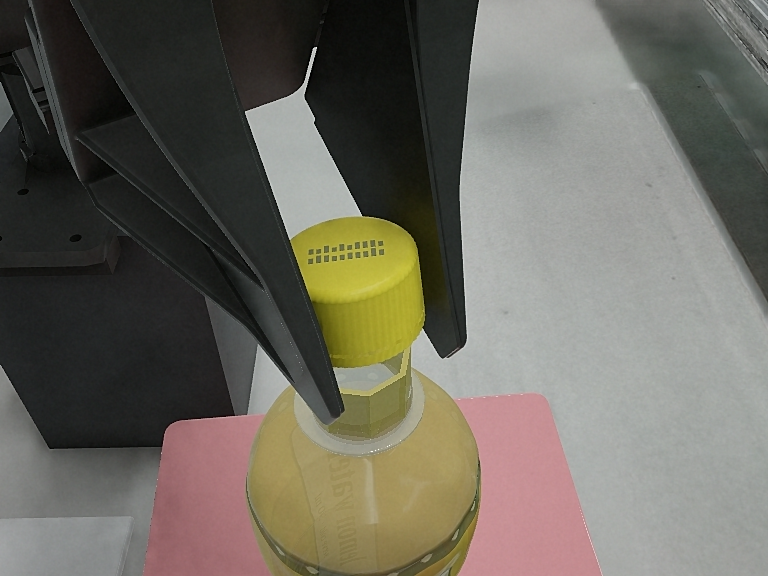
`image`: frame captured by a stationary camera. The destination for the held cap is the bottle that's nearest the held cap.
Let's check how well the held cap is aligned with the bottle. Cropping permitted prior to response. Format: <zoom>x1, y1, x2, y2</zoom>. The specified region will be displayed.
<zoom>220, 200, 490, 470</zoom>
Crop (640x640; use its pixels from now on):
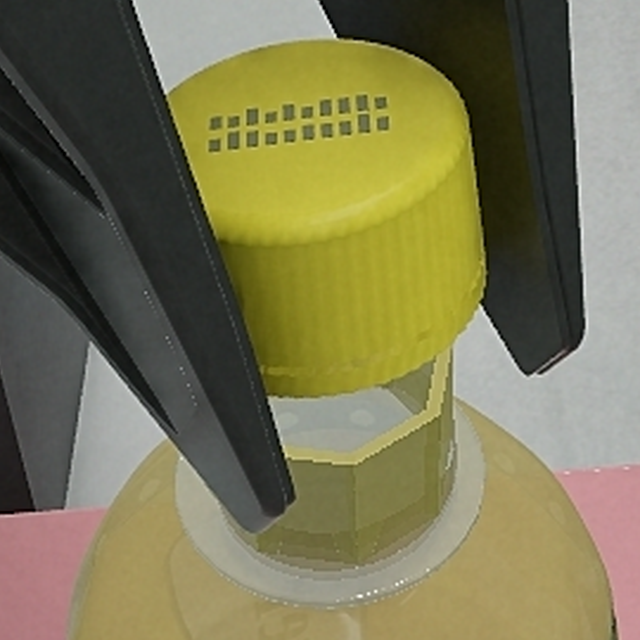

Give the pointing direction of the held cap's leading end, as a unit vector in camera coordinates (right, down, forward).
[0.11, 0.79, 0.61]

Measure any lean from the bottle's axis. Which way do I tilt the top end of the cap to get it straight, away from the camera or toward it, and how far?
Toward the camera, 6 degrees

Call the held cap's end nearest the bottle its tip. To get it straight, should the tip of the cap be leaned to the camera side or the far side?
Lean it 6° to the far side.

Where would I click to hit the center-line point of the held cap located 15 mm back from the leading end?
(303, 163)

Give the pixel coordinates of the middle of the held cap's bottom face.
(324, 286)

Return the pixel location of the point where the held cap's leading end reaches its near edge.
(329, 398)

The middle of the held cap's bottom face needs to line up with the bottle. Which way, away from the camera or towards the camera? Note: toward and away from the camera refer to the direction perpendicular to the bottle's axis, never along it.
Towards

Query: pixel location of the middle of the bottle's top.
(324, 361)

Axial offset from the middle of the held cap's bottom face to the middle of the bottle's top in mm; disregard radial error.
6.5 mm

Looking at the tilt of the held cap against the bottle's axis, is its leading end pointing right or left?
Right

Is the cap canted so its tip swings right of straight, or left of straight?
Right

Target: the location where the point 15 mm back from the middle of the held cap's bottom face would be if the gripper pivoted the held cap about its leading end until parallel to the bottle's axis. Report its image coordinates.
(318, 173)

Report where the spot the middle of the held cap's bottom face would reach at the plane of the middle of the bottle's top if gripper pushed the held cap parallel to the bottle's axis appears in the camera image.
(327, 331)
